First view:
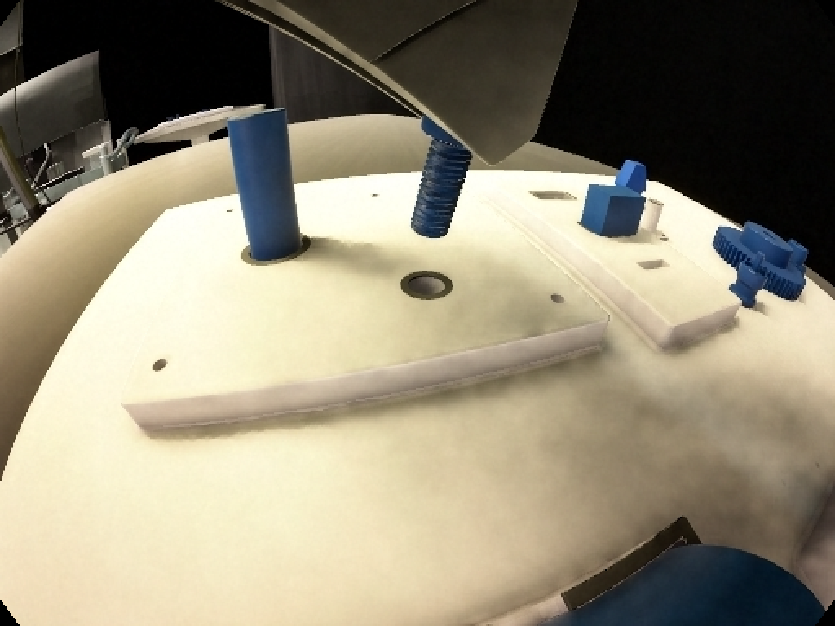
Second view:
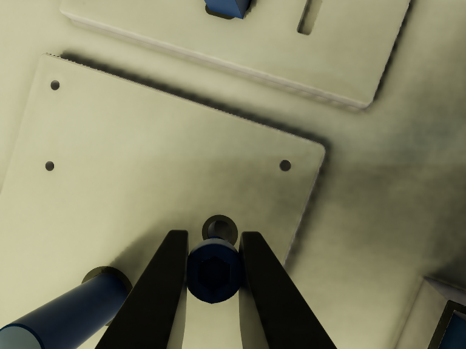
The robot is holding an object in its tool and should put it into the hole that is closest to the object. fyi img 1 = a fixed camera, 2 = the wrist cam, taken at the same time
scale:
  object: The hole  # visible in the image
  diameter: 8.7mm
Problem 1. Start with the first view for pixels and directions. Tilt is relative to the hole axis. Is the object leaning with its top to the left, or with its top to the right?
Top to the right

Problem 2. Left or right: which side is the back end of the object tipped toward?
Right

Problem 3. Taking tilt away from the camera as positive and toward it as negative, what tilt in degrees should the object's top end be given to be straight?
+8°

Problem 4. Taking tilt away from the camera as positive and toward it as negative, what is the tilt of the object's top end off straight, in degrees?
-8°

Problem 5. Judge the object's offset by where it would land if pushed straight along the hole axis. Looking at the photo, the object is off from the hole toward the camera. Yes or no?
Yes

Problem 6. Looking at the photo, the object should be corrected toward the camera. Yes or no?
No

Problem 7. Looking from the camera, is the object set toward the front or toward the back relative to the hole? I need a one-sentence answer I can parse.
It is set toward the front.
